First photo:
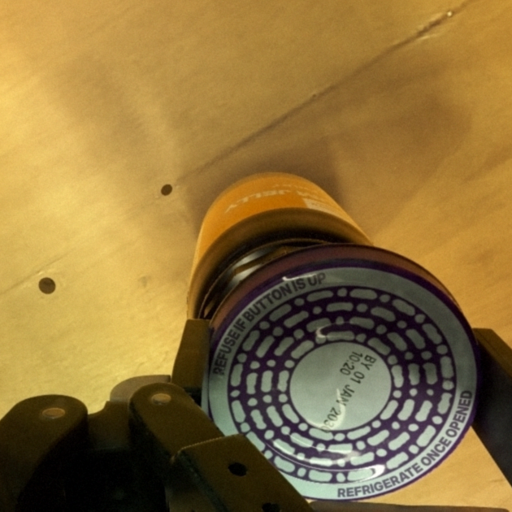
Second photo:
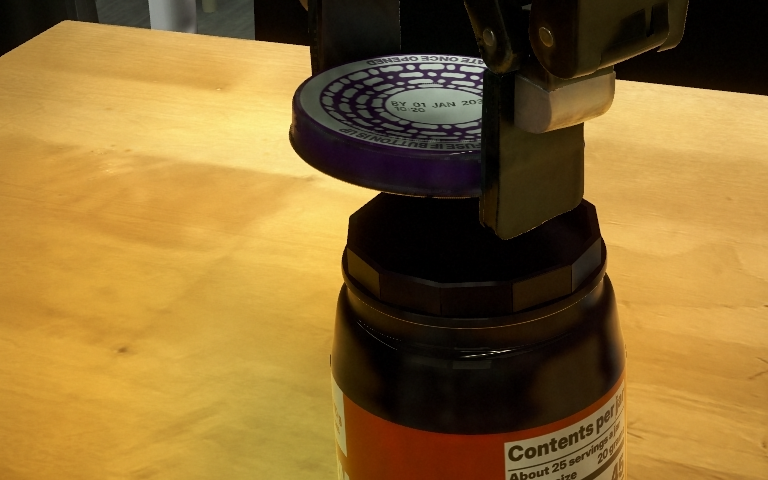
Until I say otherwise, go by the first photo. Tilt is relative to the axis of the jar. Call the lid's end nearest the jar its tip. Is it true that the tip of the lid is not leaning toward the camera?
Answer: No
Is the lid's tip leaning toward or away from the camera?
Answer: It's leaning toward the camera.
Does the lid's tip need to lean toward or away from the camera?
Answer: It needs to lean away from the camera.
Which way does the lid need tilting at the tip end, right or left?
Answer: Left
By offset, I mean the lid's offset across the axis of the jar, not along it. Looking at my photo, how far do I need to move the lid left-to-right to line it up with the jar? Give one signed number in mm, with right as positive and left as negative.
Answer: -7 mm
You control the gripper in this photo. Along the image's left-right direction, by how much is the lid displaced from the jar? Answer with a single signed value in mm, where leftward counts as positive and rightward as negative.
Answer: -7 mm
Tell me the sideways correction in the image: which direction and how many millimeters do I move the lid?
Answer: Left, 7 mm
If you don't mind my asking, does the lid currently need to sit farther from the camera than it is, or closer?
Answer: farther
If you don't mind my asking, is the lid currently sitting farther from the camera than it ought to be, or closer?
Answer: closer
